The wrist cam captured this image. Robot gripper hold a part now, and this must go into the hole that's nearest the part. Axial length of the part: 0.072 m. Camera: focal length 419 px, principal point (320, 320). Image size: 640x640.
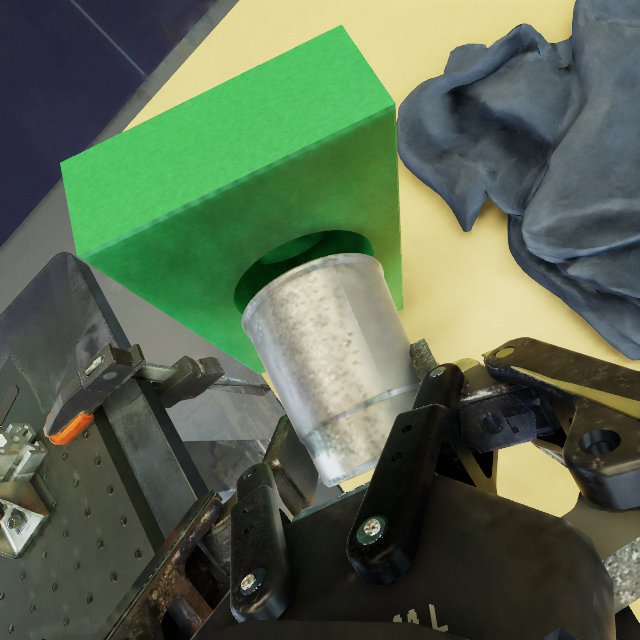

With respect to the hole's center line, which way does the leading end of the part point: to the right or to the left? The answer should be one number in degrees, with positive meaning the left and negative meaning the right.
1
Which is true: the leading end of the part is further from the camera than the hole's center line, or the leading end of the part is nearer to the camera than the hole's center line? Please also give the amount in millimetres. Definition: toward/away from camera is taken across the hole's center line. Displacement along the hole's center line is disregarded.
Nearer, 5 mm
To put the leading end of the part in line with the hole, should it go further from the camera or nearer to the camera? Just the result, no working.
Further
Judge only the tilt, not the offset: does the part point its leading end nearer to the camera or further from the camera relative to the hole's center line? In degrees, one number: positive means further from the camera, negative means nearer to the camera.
-1
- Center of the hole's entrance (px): (306, 281)
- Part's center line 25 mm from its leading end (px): (336, 351)
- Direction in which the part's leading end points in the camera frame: [-0.38, -0.85, 0.37]
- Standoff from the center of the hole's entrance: 12 mm
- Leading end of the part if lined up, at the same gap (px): (316, 304)
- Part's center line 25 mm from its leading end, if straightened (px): (336, 351)
